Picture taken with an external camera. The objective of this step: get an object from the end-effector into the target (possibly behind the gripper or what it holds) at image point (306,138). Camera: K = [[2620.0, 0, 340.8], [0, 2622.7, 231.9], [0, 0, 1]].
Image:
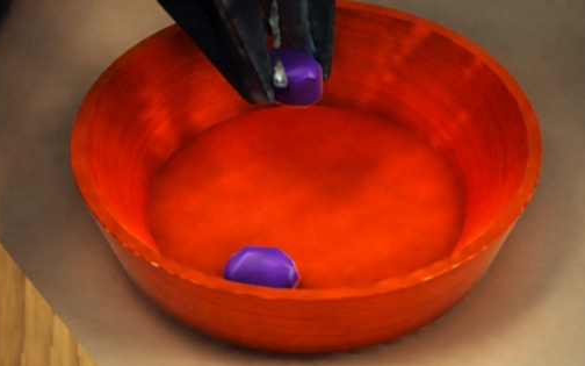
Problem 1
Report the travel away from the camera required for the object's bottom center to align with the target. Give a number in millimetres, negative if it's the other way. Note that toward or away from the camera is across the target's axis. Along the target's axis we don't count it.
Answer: -5.8

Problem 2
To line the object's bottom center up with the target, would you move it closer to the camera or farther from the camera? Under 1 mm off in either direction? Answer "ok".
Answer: closer

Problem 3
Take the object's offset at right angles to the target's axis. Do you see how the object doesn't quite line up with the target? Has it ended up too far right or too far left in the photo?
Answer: It's ended up too far left.

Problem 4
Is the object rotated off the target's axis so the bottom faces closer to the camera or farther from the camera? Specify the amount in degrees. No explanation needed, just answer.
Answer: closer, 9°

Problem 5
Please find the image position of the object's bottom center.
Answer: (290, 97)

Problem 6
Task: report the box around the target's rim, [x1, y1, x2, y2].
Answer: [88, 7, 527, 286]

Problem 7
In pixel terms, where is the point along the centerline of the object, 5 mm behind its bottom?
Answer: (289, 75)

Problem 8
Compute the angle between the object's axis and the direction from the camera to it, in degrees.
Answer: 61°

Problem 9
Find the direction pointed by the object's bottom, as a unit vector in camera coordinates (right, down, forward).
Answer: [0.03, 0.84, 0.53]

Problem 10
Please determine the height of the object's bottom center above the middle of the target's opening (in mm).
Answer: 6.1 mm

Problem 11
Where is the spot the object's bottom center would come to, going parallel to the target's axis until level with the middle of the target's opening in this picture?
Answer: (290, 120)
